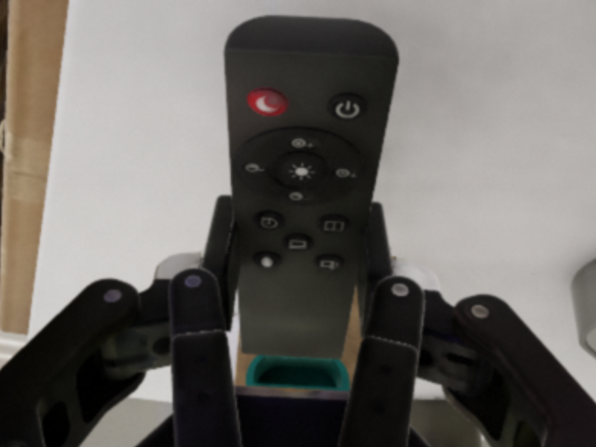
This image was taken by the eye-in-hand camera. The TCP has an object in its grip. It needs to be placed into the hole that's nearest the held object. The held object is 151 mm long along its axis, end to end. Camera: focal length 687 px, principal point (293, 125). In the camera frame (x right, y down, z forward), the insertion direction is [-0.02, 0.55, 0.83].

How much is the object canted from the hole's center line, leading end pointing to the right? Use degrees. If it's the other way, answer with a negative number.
-1
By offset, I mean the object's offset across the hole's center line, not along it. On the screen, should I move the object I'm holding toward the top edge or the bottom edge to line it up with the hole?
top
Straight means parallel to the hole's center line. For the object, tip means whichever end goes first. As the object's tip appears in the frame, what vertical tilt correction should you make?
Tip tilted up
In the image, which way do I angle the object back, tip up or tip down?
Tip up
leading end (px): (292, 340)
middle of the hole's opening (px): (298, 368)
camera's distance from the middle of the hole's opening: 32.0 cm
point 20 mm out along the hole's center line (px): (299, 355)
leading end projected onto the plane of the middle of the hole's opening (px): (290, 371)
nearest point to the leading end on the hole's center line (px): (300, 336)
